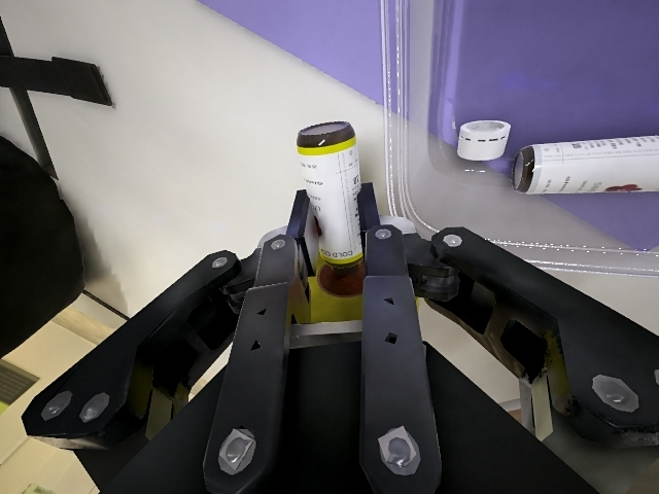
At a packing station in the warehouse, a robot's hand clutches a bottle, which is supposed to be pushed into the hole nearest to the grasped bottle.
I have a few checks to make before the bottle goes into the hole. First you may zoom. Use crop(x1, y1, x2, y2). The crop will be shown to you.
crop(220, 90, 470, 340)
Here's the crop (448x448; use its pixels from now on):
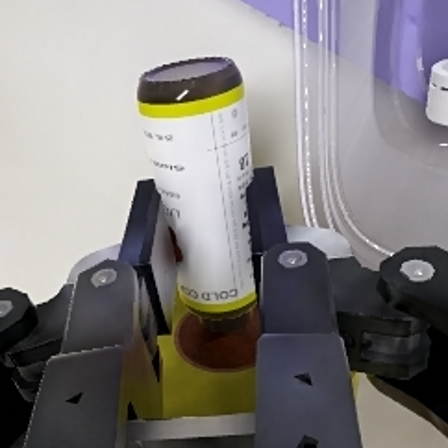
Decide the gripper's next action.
Swing the bottle's back end 2° closer to the camera, pivoting on its leading end. Move the bottle 4.0 mm closer to the camera. Then guide it straight in.
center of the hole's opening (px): [227, 331]
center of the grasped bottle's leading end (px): [225, 314]
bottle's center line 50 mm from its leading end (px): [200, 156]
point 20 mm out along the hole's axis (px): [220, 278]
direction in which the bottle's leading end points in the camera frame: [0.16, 0.81, 0.57]
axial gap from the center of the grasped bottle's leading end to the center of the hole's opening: 3.2 mm
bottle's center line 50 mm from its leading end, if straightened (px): [204, 158]
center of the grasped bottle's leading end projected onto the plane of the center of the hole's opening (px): [226, 322]
